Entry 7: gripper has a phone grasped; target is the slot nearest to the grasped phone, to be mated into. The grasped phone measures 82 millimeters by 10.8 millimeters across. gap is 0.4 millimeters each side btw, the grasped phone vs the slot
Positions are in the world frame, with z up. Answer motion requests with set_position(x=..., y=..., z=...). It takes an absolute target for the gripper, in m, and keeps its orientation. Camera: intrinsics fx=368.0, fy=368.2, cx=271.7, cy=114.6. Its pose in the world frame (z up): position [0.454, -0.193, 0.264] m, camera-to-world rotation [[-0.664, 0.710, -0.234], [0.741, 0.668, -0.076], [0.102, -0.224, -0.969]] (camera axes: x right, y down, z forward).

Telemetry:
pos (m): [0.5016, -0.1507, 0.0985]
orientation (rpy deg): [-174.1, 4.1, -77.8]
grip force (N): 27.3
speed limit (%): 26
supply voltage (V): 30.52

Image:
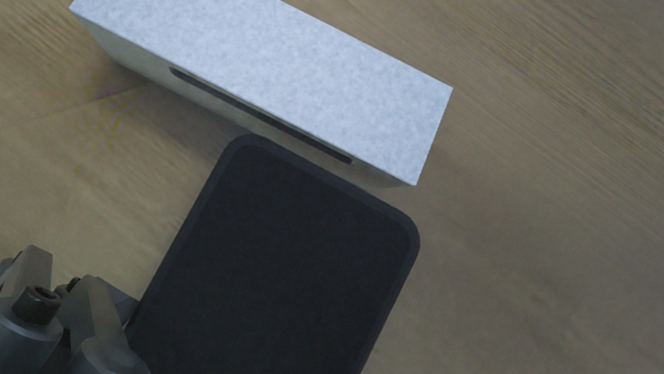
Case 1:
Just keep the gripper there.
set_position(x=0.5016, y=-0.1507, z=0.0985)
